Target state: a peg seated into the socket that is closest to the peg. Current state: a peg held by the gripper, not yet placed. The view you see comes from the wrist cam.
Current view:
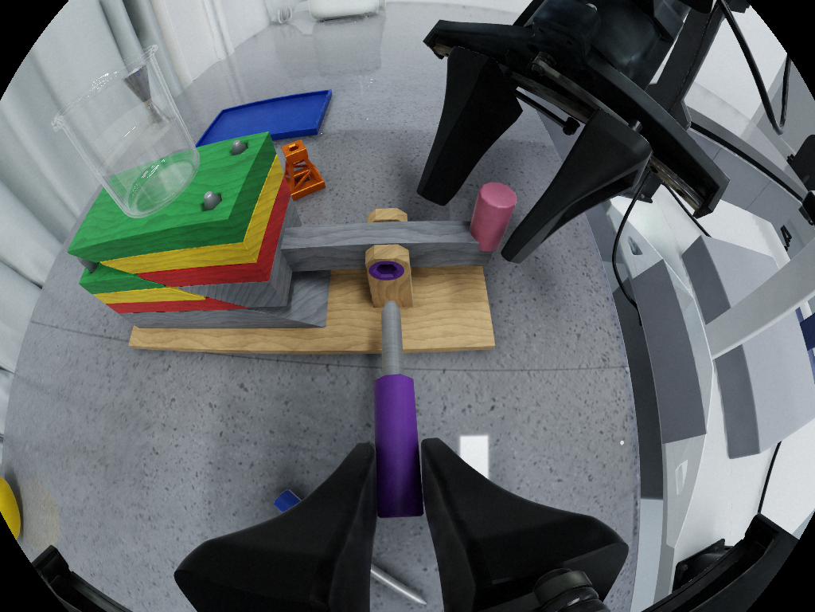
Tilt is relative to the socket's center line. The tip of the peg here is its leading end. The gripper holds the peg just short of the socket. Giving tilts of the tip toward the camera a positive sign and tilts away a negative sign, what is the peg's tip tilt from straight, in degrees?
-11°
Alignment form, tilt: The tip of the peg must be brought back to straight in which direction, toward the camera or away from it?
The tip must be brought back 11° toward the camera.
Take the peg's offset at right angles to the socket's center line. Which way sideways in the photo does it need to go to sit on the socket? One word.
left
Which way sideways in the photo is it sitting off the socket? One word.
right
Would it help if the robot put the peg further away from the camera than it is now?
Yes
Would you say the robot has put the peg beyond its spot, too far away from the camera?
No
